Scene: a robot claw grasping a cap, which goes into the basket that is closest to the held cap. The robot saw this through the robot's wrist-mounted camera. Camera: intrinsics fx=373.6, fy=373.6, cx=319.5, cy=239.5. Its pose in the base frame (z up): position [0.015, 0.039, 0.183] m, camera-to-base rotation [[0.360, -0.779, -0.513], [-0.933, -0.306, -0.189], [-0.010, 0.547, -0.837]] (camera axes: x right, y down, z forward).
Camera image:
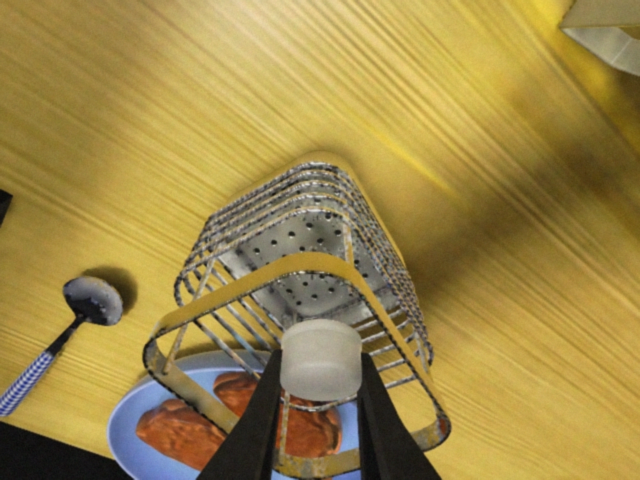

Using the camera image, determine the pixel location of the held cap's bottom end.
(321, 341)
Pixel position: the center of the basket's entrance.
(311, 331)
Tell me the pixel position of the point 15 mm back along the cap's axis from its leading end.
(320, 377)
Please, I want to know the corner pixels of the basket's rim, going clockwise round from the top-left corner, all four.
(159, 287), (331, 197), (441, 369), (299, 417)
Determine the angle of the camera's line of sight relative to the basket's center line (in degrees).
47 degrees
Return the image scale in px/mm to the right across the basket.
2.4
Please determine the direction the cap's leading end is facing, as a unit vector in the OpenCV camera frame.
[0.02, -0.69, 0.72]
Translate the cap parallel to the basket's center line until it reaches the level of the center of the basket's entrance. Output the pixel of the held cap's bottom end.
(321, 329)
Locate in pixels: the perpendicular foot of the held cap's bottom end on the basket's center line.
(311, 343)
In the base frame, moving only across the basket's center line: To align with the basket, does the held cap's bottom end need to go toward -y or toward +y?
+y
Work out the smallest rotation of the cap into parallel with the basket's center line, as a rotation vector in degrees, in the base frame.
[-3, 10, 0]
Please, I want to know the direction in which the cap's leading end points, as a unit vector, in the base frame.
[0.18, 0.05, -0.98]
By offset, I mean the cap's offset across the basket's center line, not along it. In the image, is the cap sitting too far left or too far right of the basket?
Right
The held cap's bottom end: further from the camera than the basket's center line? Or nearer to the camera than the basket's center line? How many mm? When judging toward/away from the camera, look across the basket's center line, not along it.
nearer, 1.3 mm
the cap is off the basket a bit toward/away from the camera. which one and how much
toward, 1.3 mm
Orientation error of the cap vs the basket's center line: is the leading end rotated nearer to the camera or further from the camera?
nearer
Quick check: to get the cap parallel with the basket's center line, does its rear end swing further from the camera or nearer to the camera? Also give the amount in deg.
nearer, 11 degrees
